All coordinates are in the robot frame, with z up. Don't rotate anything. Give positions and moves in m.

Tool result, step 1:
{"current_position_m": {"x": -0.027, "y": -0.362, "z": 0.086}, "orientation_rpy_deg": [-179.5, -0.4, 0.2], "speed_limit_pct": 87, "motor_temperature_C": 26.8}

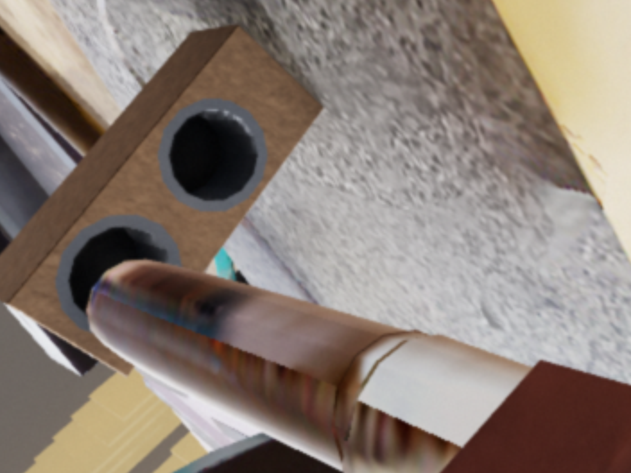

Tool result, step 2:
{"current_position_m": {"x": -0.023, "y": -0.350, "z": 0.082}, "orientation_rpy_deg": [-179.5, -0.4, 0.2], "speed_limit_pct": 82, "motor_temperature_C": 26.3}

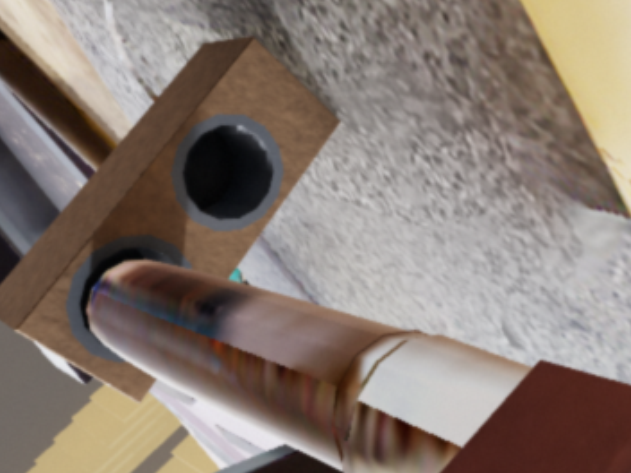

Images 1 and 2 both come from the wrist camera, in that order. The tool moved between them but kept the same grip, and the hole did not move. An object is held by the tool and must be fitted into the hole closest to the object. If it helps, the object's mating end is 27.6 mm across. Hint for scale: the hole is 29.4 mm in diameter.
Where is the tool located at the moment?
{"x": -0.023, "y": -0.350, "z": 0.082}
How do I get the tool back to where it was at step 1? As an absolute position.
{"x": -0.027, "y": -0.362, "z": 0.086}
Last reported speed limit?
82%
